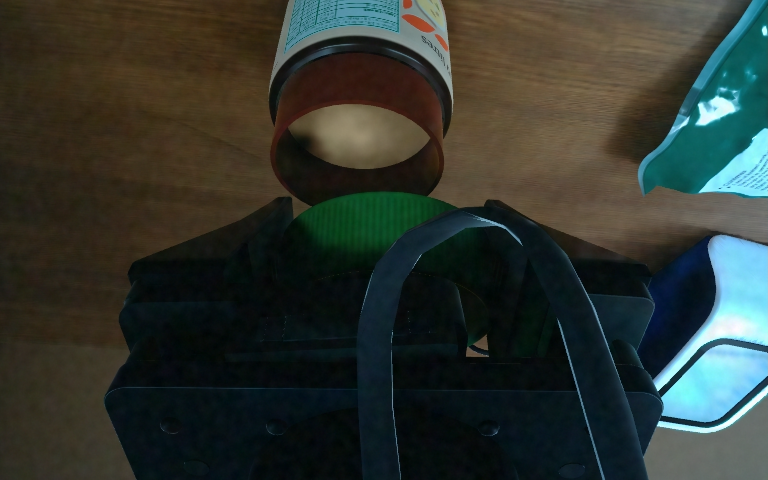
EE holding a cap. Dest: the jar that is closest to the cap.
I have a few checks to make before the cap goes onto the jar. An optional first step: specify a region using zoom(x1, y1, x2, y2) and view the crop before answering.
zoom(170, 0, 620, 450)
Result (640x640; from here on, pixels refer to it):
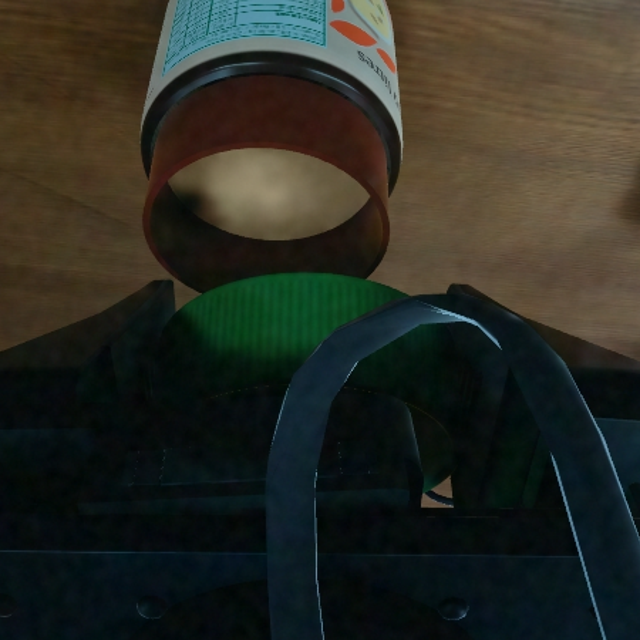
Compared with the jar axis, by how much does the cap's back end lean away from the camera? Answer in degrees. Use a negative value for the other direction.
1
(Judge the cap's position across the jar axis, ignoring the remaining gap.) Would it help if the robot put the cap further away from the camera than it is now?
No
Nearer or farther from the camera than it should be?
farther
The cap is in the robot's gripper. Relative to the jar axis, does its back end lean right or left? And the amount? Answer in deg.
1° right
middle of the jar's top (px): (266, 235)
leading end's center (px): (306, 362)
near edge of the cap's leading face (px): (315, 271)
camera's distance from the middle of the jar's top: 19.6 cm
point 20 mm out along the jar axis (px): (261, 302)
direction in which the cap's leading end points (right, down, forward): [0.02, -0.84, 0.55]
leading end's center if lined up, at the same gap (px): (259, 336)
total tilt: 1°
